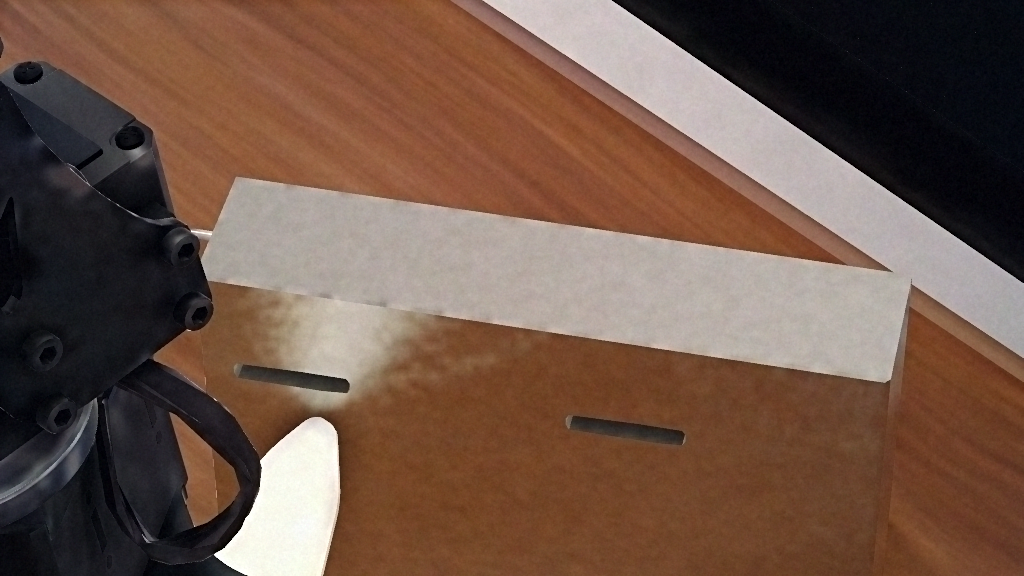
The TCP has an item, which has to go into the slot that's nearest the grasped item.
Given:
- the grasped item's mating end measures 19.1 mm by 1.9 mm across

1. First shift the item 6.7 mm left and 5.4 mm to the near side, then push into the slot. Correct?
No. Roll the item 21° clockwise, as seen from its back end. Then make that move, and push it straight in.
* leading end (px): (317, 418)
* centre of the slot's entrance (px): (291, 378)
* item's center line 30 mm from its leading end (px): (270, 540)
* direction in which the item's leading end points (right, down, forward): [0.23, -0.67, 0.71]
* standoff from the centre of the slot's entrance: 1.8 mm
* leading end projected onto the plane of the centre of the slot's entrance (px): (320, 411)
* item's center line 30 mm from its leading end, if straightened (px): (272, 541)
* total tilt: 1°
